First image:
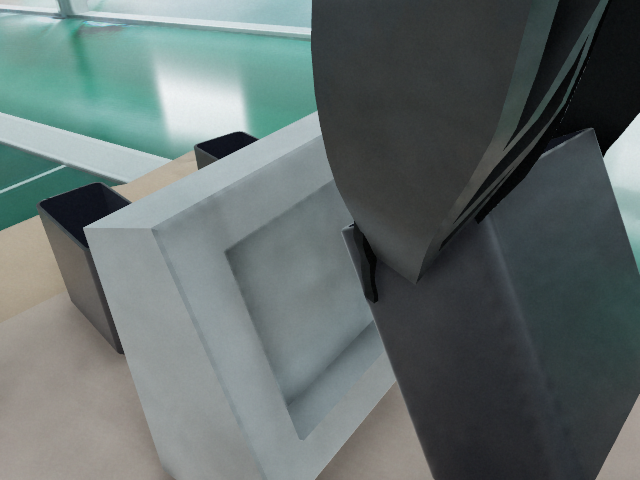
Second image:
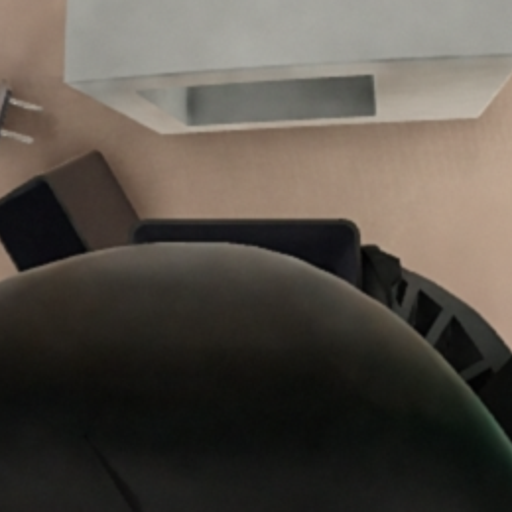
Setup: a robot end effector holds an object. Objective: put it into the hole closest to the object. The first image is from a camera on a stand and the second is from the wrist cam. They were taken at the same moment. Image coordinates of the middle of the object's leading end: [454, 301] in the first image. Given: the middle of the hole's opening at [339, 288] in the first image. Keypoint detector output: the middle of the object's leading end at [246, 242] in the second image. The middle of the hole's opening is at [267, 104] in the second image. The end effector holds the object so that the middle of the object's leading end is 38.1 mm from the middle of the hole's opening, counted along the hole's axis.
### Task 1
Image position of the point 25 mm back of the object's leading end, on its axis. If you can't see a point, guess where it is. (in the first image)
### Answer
[571, 288]
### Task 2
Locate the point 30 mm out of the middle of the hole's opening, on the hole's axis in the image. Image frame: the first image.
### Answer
[438, 298]
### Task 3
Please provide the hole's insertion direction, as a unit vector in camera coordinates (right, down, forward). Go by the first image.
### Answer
[-0.74, -0.02, 0.67]
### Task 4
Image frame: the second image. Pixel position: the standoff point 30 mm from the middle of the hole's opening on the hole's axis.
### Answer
[270, 212]
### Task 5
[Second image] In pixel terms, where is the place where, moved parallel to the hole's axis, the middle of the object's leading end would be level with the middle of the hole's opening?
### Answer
[242, 102]
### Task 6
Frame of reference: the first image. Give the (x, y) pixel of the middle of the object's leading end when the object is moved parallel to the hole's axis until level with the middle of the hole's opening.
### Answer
[321, 287]
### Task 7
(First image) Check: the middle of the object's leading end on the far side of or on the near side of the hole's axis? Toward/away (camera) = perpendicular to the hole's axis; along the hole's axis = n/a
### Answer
near side
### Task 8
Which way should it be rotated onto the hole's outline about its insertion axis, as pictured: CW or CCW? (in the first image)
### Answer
CCW
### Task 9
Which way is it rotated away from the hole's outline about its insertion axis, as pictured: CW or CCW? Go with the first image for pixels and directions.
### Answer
CW
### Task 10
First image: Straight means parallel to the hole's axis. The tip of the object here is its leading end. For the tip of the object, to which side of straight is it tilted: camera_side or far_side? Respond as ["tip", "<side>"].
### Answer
["tip", "far_side"]
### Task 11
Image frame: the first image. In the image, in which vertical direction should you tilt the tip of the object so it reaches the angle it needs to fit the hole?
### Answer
Up
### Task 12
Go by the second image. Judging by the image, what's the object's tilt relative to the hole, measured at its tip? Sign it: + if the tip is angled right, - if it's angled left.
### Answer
2°
